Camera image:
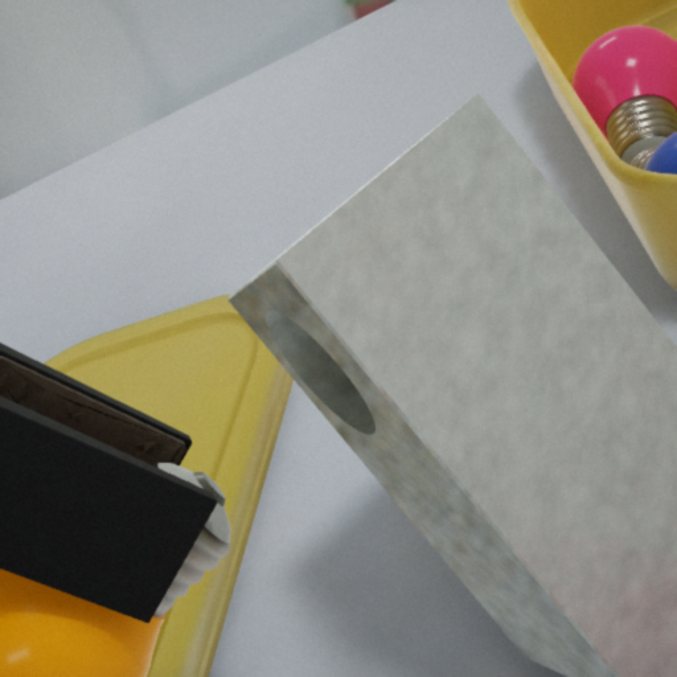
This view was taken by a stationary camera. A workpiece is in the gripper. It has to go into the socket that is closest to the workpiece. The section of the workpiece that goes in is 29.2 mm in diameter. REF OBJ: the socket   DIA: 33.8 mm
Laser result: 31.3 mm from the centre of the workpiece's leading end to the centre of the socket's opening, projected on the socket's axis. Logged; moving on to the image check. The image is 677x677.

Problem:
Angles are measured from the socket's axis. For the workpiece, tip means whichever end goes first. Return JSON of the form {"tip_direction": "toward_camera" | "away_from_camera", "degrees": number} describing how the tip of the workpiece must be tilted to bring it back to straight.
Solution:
{"tip_direction": "away_from_camera", "degrees": 13}
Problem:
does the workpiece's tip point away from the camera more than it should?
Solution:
no
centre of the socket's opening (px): (319, 373)
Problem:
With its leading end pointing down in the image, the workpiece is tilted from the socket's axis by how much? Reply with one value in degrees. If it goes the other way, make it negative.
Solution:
-1
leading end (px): (215, 483)
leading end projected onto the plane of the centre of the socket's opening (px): (330, 381)
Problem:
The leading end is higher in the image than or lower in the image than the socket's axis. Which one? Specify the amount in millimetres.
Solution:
2.8 mm lower
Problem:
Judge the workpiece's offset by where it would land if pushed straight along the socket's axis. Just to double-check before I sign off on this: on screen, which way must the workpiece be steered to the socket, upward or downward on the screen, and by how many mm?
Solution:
Upward, 2.8 mm
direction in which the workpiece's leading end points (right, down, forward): [0.74, -0.67, 0.05]
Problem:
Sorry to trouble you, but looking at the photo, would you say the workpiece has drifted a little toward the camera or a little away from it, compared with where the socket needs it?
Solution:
toward
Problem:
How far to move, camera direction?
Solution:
3.0 mm away from the camera.
